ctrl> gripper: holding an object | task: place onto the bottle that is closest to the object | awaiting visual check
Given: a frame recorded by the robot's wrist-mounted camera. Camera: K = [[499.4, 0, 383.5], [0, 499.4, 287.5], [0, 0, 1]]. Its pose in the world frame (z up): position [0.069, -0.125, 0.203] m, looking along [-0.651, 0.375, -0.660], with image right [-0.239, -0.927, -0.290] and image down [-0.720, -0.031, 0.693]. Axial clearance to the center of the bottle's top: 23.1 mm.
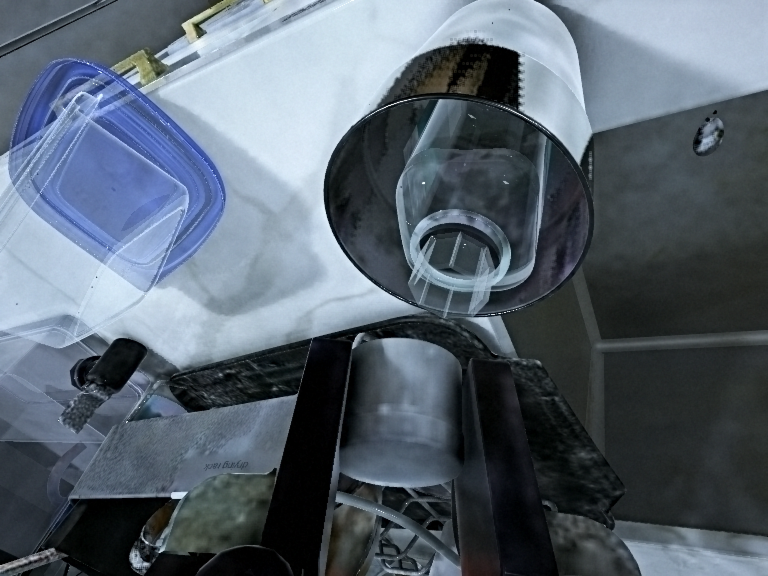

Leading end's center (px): (401, 369)
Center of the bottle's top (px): (447, 292)
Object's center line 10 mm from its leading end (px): (399, 417)
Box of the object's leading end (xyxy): [342, 336, 461, 396]
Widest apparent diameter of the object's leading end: 119 px
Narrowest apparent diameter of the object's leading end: 60 px
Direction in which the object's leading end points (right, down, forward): [0.07, -0.78, 0.63]
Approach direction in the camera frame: [0.29, -0.69, 0.66]
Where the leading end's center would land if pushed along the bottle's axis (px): (429, 287)
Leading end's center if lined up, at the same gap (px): (422, 376)
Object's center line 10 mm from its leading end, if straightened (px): (386, 413)
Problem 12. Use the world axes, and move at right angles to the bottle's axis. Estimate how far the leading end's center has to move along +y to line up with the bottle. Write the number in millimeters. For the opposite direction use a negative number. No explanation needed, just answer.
-4
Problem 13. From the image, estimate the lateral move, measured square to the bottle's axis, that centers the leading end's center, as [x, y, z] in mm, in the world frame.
[-1.6, -4.0, 0.0]
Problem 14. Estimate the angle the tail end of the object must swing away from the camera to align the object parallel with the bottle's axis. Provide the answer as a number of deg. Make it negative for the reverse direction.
-3
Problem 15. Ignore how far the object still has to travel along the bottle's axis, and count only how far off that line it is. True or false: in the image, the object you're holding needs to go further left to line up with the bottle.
False
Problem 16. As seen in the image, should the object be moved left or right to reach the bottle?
Right
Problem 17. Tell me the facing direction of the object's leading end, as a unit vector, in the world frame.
[0.13, 0.20, -0.97]
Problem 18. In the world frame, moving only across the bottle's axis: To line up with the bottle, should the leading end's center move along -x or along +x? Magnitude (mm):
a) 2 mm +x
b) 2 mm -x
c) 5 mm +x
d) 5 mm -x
b
